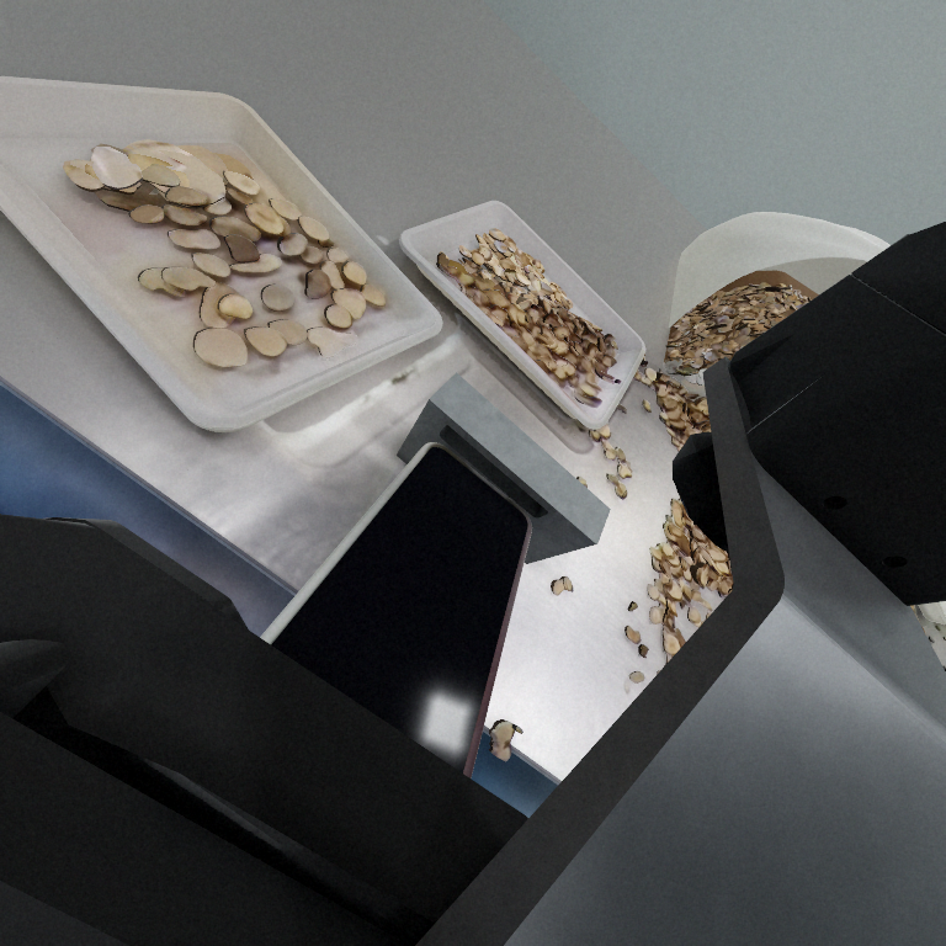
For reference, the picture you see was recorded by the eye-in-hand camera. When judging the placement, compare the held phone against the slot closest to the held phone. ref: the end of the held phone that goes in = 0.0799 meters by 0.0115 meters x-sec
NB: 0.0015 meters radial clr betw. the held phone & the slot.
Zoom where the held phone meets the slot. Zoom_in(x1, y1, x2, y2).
zoom_in(120, 340, 580, 800)
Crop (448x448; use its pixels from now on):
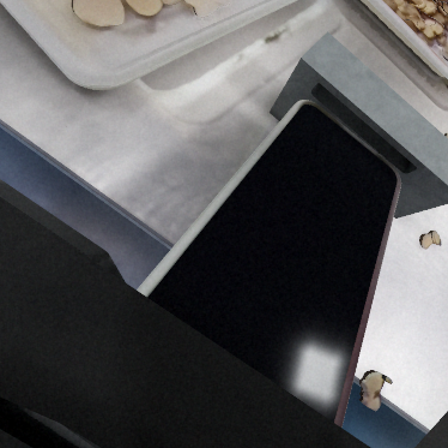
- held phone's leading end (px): (351, 138)
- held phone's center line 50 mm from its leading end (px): (323, 195)
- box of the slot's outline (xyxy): [309, 81, 418, 174]
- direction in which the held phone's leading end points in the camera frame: [0.30, -0.55, 0.78]
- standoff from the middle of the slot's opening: 10.8 mm
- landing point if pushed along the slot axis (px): (359, 127)
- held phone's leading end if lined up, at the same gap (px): (355, 142)
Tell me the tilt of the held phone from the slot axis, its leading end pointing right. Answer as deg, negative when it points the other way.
-6
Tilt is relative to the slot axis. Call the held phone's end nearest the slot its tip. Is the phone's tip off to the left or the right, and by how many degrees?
The left, 6°
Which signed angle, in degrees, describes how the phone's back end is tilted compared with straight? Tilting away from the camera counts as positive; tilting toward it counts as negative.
-17°
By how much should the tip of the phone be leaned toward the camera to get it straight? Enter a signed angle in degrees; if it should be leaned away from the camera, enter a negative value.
17°
